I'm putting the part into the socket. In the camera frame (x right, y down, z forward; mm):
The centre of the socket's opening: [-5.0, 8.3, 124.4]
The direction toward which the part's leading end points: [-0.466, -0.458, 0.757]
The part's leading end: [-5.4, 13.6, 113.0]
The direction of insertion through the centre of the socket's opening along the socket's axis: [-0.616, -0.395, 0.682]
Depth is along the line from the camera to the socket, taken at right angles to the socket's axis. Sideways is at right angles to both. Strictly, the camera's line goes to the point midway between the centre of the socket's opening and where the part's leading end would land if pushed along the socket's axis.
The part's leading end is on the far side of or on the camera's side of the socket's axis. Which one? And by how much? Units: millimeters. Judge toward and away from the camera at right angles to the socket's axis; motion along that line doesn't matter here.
6 mm to the camera's side

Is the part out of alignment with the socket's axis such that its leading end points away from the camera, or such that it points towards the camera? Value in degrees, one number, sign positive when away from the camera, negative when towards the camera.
6

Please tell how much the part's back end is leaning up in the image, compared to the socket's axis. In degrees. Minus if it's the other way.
-9

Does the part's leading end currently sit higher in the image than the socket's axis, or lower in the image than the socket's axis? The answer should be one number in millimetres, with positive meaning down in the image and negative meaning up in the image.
5
